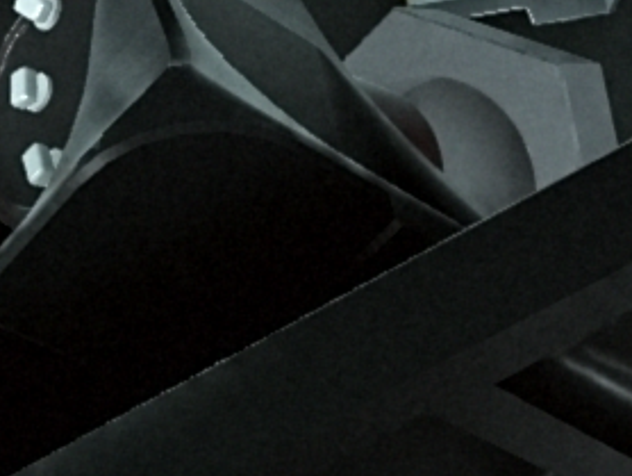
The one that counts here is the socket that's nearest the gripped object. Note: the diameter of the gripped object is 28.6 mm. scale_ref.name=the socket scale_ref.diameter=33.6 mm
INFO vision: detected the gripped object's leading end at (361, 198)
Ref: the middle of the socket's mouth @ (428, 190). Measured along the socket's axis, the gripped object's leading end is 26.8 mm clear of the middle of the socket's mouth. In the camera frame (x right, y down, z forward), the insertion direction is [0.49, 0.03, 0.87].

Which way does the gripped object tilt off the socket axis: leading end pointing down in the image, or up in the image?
Down

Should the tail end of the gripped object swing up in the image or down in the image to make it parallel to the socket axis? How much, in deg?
Down, 18°

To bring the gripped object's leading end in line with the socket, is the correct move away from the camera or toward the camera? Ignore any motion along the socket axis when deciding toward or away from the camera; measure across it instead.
Away

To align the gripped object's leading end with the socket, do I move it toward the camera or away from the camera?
Away

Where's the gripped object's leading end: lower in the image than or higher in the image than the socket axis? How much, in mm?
Higher, 0.4 mm

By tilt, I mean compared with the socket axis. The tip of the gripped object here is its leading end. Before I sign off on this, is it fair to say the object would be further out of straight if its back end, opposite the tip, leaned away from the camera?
Yes

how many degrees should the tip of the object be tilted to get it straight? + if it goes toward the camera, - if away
-12°

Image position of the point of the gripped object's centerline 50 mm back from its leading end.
(50, 98)

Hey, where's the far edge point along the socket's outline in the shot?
(330, 207)

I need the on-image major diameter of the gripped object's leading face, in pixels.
222 px

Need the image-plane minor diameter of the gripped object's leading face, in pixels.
160 px

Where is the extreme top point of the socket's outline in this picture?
(408, 77)

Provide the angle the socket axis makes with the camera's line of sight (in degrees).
26°

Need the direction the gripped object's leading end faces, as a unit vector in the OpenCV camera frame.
[0.67, 0.30, 0.68]

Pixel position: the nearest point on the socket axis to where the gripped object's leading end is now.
(339, 206)

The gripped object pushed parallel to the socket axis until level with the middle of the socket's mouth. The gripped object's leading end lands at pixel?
(448, 183)

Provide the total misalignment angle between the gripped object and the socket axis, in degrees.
22°
